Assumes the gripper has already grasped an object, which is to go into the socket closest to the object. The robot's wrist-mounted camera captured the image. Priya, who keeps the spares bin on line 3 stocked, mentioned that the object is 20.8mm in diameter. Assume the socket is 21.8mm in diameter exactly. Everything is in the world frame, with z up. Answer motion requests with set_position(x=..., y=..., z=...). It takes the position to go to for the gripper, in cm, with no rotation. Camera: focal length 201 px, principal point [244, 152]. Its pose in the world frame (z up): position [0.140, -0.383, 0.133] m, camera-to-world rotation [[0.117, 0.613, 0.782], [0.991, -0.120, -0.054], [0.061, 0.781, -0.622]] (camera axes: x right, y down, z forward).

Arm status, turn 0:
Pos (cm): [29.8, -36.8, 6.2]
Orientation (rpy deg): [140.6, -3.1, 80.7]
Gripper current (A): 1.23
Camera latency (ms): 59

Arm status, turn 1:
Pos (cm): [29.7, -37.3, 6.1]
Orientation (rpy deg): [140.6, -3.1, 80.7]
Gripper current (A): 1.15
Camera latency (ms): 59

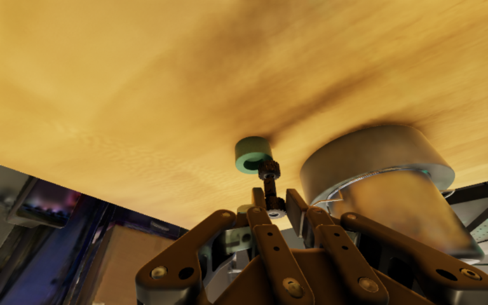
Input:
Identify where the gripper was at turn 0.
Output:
[29.8, -36.8, 6.2]
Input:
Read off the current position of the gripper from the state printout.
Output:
[29.7, -37.3, 6.1]
